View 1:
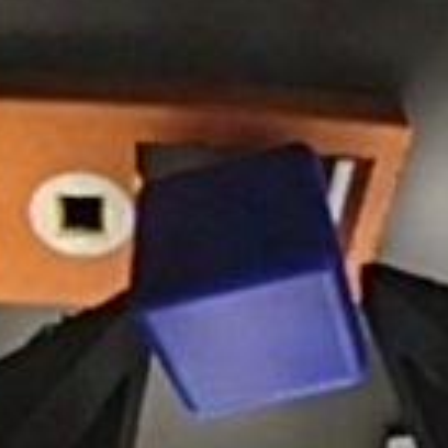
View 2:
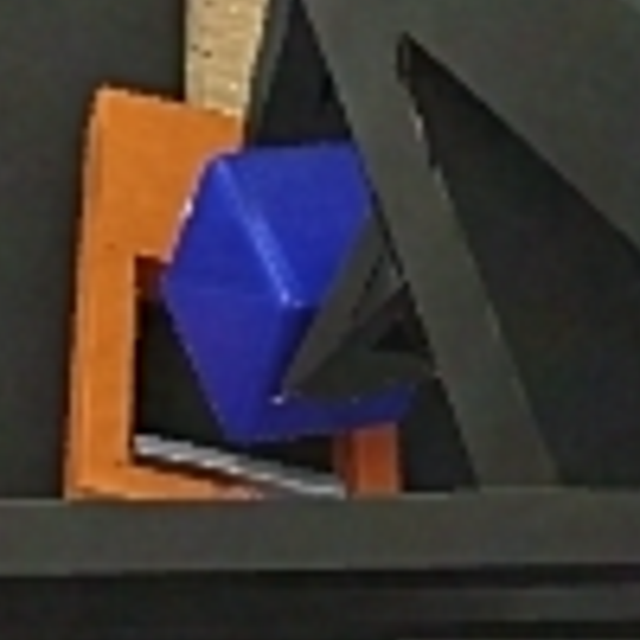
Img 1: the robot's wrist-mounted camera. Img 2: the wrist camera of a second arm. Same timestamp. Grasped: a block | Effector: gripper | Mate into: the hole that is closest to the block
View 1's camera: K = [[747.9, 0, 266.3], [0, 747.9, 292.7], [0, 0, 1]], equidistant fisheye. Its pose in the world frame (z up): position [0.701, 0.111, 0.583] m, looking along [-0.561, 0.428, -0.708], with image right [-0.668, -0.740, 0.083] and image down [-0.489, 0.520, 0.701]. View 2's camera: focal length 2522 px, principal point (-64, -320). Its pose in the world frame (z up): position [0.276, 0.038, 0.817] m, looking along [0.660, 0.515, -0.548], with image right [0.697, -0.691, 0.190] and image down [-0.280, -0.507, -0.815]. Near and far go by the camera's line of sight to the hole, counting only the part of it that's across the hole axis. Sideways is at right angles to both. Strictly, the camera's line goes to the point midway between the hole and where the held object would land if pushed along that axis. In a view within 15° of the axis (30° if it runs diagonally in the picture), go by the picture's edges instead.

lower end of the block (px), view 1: (243, 219)
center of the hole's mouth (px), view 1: (245, 224)
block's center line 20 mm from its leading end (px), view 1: (249, 277)
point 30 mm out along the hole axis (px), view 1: (254, 312)
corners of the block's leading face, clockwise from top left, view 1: (136, 178), (307, 133), (339, 257), (188, 294)
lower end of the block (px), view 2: (276, 358)
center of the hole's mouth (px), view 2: (242, 376)
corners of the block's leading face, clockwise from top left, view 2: (155, 290), (321, 275), (400, 429), (227, 449)
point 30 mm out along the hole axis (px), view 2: (282, 273)
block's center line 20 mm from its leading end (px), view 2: (305, 290)
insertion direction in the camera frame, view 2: [-0.19, 0.81, 0.55]
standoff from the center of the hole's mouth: 5.2 mm
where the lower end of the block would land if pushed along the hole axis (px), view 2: (269, 376)
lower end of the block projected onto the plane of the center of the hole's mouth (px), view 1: (241, 206)
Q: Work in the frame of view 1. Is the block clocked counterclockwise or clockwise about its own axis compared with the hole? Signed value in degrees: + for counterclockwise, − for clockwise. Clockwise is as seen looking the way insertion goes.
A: 22.4
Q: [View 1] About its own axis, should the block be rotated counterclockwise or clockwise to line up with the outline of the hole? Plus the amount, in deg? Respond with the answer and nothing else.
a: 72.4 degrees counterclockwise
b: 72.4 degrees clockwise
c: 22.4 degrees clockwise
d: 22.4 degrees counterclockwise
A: c
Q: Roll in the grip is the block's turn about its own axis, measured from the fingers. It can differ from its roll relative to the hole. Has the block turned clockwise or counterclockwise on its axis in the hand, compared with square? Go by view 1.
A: counterclockwise
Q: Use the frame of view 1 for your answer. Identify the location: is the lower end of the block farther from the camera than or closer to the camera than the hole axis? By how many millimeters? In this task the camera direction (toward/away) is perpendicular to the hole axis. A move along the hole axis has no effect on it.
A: 5.8 mm closer
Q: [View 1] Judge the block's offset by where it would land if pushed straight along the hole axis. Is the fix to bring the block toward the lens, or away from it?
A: Away from the lens, 5.8 mm.
